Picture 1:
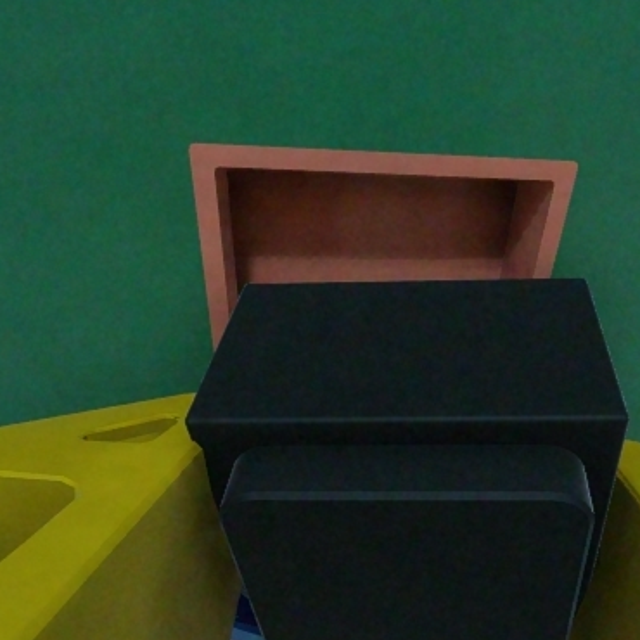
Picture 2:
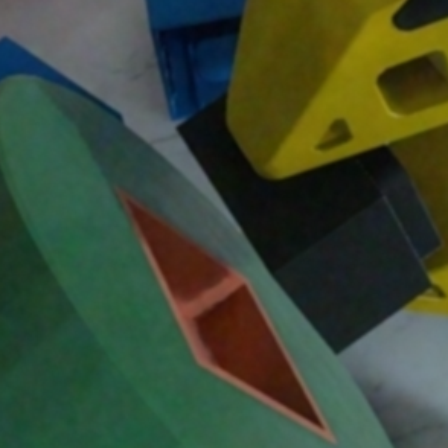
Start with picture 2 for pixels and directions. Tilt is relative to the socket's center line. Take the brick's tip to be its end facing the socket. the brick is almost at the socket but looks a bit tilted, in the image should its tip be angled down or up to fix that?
its tip should be angled down.

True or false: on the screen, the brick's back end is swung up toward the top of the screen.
False

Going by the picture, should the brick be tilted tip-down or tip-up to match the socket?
tip-down

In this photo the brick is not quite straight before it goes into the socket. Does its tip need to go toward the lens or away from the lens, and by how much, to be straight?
Away from the lens, 9°

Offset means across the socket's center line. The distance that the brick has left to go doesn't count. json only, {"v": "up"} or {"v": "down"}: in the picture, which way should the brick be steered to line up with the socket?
{"v": "down"}
